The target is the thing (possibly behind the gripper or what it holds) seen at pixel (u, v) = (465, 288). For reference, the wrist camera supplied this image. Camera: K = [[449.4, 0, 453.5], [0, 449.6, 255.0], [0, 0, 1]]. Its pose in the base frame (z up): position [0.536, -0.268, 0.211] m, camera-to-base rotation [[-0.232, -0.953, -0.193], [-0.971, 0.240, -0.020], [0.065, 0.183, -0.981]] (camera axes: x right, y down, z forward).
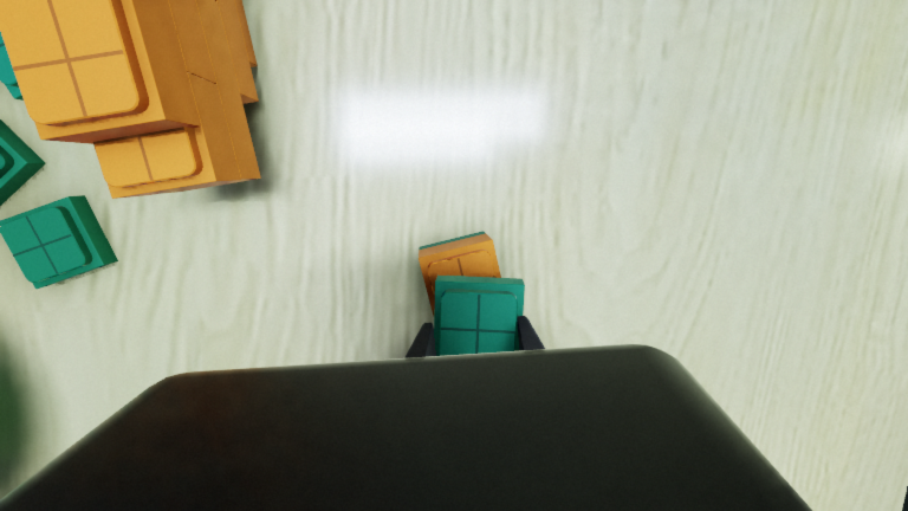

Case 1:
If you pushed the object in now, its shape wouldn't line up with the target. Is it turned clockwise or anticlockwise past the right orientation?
It's turned clockwise past it.
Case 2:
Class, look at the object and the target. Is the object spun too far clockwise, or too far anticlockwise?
clockwise
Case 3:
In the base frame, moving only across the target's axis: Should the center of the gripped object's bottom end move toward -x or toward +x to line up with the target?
+x
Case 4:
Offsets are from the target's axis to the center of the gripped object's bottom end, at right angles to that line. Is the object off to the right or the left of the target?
It's off to the right.
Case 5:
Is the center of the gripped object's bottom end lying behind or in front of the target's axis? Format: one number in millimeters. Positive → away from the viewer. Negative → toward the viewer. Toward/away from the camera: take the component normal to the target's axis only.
8.3
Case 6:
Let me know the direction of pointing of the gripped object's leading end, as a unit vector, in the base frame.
[-0.04, -0.12, -0.99]
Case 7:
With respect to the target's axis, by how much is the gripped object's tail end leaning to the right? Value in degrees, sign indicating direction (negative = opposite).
-7
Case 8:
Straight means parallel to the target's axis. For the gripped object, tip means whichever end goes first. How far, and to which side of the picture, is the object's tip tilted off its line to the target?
7° to the right
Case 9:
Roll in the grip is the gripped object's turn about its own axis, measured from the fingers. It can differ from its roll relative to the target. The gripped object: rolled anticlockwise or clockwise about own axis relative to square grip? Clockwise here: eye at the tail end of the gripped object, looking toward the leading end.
Clockwise
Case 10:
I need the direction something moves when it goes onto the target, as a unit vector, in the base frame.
[0.00, 0.00, -1.00]
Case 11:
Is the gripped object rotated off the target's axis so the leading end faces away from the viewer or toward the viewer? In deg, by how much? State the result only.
Away, 3°
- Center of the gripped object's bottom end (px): [478, 317]
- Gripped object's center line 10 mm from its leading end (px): [477, 326]
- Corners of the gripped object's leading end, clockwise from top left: [437, 274], [522, 278], [517, 359], [435, 354]
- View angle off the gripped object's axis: 18°
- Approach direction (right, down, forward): [-0.07, -0.18, 0.98]
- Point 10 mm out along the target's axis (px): [467, 294]
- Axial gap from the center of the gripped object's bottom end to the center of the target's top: 15.0 mm
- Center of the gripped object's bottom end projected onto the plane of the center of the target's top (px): [473, 305]
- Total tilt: 7°
